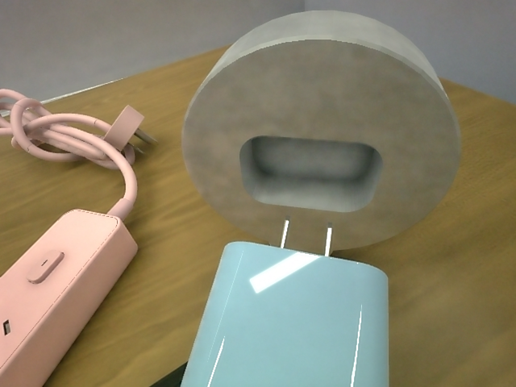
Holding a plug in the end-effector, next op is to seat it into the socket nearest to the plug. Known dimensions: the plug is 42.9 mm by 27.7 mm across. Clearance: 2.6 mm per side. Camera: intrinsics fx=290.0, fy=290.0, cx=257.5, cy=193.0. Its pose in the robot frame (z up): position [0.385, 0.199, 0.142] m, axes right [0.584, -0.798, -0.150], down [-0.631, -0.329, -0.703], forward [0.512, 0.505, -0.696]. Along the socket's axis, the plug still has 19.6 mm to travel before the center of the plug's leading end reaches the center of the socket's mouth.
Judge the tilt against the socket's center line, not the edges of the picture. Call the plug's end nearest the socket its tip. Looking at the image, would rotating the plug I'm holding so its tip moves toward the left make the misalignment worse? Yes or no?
No
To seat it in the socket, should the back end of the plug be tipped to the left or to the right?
right
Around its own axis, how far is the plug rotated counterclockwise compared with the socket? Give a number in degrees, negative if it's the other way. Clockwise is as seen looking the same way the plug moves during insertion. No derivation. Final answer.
0
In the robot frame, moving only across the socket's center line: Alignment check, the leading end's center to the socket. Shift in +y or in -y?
+y
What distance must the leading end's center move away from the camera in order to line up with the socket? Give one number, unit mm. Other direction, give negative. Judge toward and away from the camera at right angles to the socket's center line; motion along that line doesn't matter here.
0
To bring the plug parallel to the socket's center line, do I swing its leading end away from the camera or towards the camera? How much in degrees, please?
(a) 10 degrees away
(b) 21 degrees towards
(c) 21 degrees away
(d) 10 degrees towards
a
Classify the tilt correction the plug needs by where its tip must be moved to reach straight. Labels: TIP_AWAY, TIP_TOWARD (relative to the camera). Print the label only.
TIP_AWAY
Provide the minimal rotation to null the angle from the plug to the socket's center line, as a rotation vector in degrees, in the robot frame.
[-4, 9, 4]
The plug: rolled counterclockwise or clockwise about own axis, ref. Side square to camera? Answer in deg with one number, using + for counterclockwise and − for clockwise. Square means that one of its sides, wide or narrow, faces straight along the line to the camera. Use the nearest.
1
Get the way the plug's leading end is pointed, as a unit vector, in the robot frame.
[0.92, 0.35, 0.17]
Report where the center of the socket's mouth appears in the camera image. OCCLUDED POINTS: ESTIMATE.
[306, 177]
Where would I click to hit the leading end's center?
[308, 221]
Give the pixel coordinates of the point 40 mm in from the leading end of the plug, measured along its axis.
[285, 367]
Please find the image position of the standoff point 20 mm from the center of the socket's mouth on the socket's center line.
[301, 220]
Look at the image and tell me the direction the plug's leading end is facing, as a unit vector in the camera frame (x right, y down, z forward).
[0.23, -0.82, 0.53]
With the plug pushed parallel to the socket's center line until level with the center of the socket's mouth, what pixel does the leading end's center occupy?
[313, 178]
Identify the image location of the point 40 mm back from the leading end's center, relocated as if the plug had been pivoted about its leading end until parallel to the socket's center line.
[294, 364]
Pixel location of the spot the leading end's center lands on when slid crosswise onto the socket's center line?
[301, 219]
